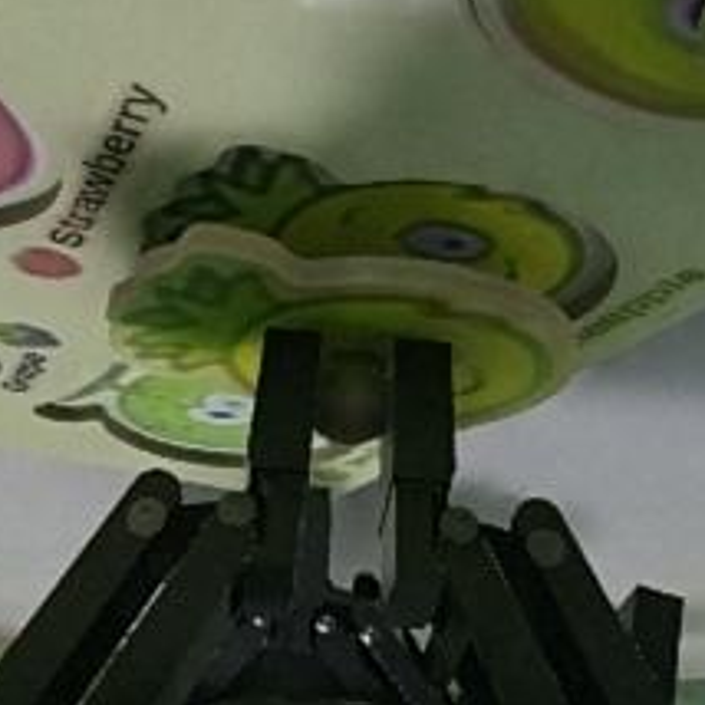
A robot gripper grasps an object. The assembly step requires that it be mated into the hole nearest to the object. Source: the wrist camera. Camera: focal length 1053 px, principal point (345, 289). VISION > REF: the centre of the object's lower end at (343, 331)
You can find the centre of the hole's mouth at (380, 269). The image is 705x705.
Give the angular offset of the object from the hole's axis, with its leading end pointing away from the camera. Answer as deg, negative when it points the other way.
1

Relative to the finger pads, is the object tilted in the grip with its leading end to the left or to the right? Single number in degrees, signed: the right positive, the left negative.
0

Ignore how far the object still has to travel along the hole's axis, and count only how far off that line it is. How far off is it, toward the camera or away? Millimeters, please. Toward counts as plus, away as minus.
-5.3 mm

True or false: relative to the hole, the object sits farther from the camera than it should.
True
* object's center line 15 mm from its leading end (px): (336, 435)
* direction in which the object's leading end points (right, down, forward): [0.06, -0.89, 0.46]
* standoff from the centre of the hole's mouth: 7.2 mm
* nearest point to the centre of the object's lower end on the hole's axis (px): (377, 316)
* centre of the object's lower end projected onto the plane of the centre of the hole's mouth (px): (346, 284)
